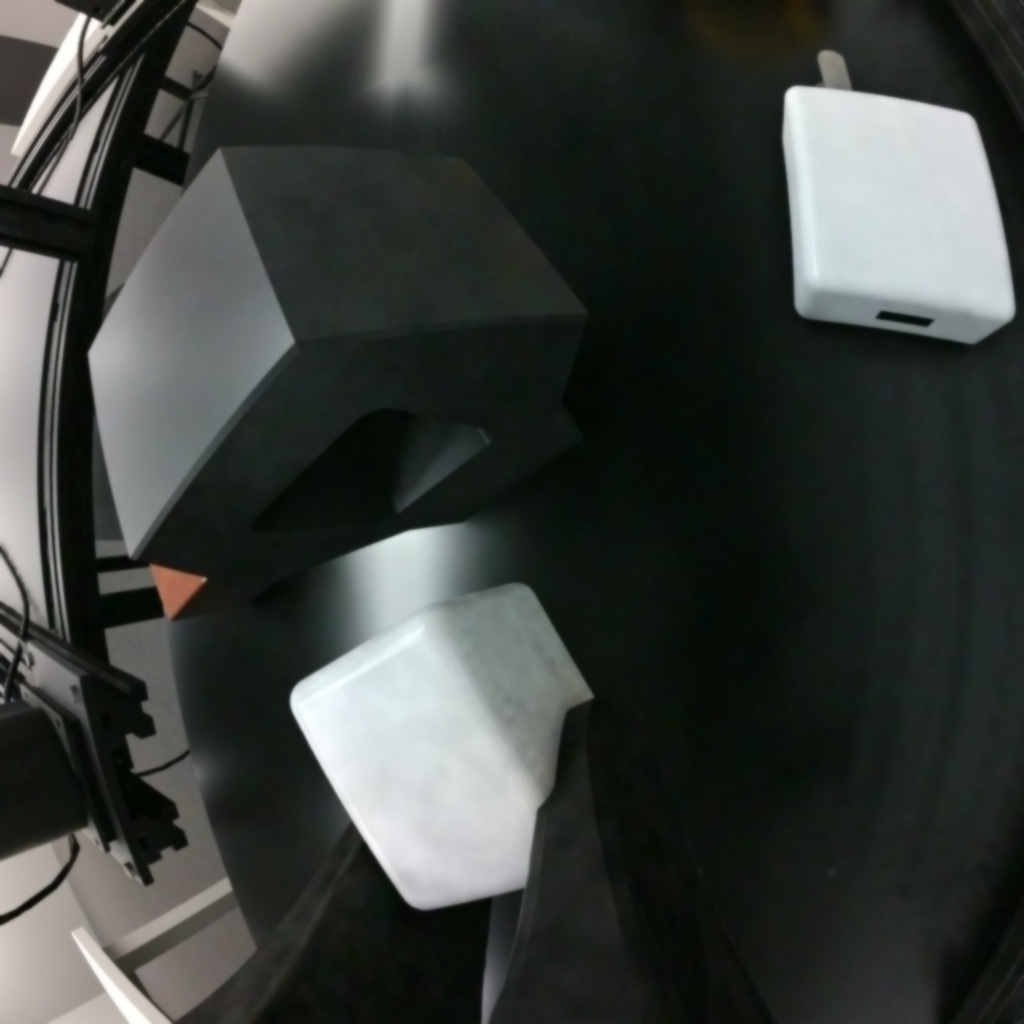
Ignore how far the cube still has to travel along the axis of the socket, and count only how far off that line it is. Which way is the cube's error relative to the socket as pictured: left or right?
Left

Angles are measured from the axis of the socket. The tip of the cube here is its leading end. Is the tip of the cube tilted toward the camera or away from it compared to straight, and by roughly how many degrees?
Away from the camera, 2°
